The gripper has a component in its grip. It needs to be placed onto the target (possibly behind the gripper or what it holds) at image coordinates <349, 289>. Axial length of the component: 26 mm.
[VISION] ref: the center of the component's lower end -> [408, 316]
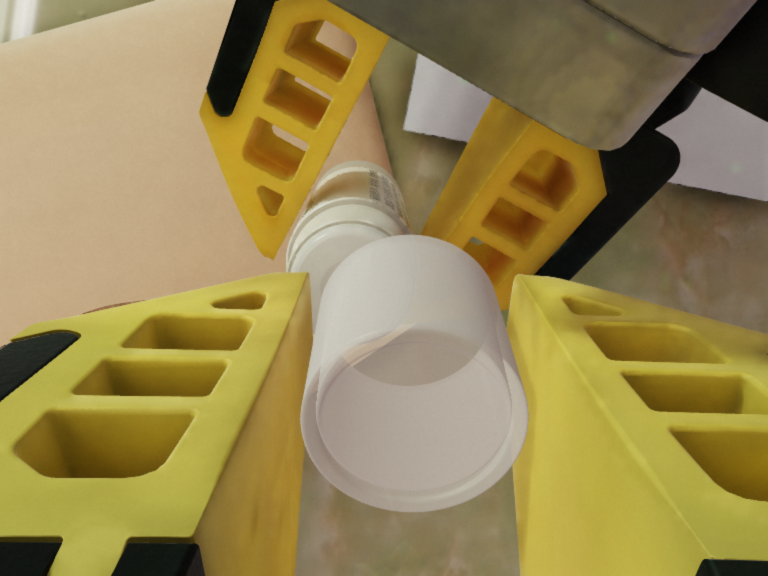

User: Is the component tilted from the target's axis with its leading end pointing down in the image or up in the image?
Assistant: up

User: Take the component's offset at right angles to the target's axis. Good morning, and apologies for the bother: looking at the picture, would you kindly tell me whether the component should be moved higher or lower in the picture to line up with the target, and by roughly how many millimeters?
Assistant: Lower, by 1 mm

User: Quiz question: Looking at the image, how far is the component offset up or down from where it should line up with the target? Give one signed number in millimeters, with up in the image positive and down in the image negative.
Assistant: +1 mm

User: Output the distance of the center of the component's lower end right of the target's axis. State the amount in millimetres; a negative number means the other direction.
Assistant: 9

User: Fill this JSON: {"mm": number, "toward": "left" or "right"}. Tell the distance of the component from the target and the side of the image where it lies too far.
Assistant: {"mm": 9, "toward": "right"}

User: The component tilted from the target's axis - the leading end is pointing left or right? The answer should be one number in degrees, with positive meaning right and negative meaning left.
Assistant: 0

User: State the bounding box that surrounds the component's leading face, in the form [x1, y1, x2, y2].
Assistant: [319, 233, 497, 390]

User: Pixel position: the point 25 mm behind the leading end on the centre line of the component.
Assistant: [414, 420]

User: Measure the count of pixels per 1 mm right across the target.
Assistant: 6.0

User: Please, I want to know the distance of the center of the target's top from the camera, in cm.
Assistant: 13.0 cm

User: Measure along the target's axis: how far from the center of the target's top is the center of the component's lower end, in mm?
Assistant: 19 mm

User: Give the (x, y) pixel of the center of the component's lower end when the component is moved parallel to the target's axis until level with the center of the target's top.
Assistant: [405, 283]

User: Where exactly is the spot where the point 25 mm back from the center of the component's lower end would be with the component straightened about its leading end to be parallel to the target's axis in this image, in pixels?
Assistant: [415, 381]
